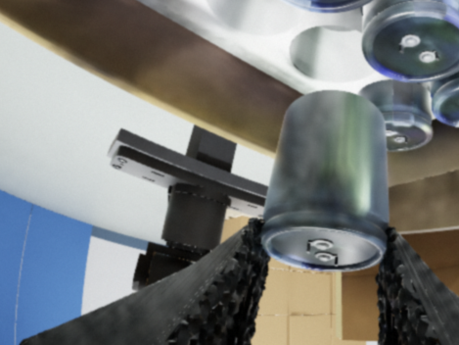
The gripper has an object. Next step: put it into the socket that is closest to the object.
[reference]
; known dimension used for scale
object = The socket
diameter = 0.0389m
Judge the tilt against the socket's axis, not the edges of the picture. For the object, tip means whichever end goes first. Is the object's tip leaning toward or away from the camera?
It's leaning away from the camera.

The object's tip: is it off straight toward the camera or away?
Away, by 15°.

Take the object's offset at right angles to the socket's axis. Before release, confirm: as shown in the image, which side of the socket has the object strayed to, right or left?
Right

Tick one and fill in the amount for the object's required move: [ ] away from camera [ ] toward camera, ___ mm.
Away from camera, 2 mm

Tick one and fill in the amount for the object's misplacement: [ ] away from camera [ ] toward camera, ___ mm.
Toward camera, 2 mm
